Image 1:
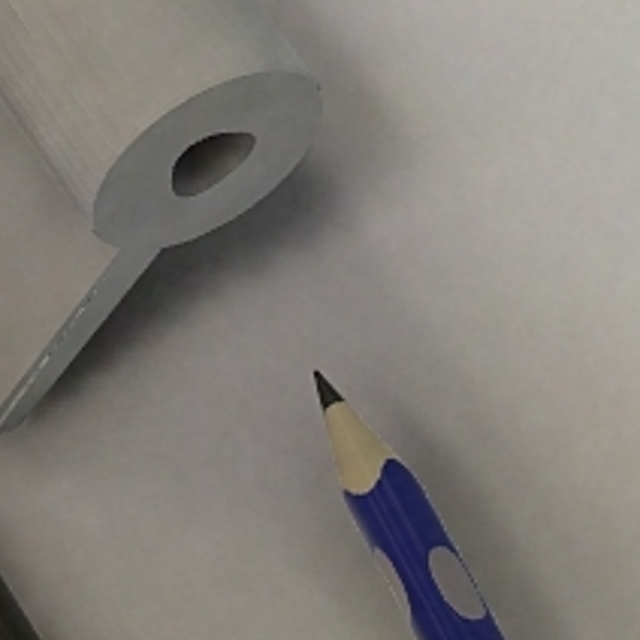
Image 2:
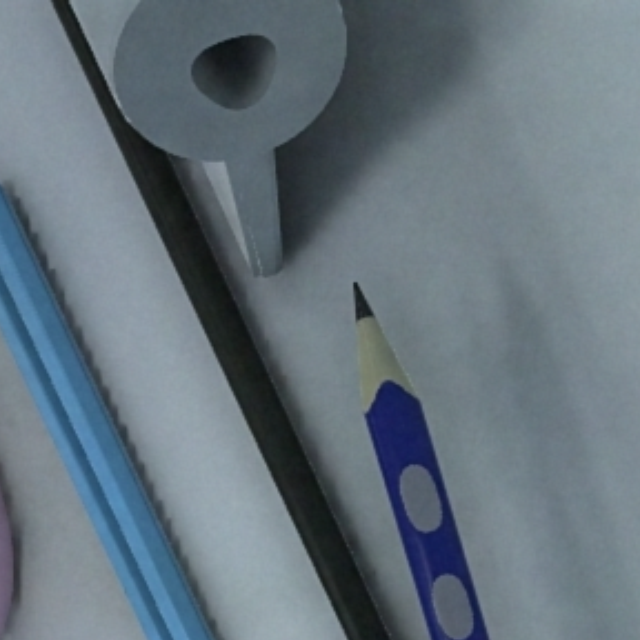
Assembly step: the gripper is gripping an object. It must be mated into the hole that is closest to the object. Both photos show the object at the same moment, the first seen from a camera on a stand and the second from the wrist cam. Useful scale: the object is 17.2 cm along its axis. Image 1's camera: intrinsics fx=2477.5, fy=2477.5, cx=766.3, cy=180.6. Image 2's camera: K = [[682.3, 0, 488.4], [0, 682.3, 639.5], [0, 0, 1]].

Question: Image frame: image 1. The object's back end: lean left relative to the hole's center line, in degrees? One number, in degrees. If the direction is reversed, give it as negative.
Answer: 6

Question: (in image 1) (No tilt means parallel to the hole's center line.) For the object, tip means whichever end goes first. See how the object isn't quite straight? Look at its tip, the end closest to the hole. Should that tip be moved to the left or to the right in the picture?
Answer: Left

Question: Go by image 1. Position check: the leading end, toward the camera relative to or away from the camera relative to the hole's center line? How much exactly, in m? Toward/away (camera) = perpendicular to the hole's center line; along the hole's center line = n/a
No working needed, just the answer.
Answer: away, 0.0079 m

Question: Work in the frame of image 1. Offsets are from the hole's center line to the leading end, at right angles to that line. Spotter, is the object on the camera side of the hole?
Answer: No
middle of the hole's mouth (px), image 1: (210, 162)
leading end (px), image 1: (315, 371)
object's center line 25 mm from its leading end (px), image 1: (426, 578)
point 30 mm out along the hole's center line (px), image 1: (374, 391)
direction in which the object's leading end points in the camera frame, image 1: [-0.50, -0.74, 0.45]
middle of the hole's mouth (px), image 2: (236, 73)
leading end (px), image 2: (355, 283)
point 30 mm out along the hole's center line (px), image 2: (352, 332)
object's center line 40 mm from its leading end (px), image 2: (446, 595)
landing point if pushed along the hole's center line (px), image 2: (280, 114)
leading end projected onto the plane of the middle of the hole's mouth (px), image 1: (203, 212)
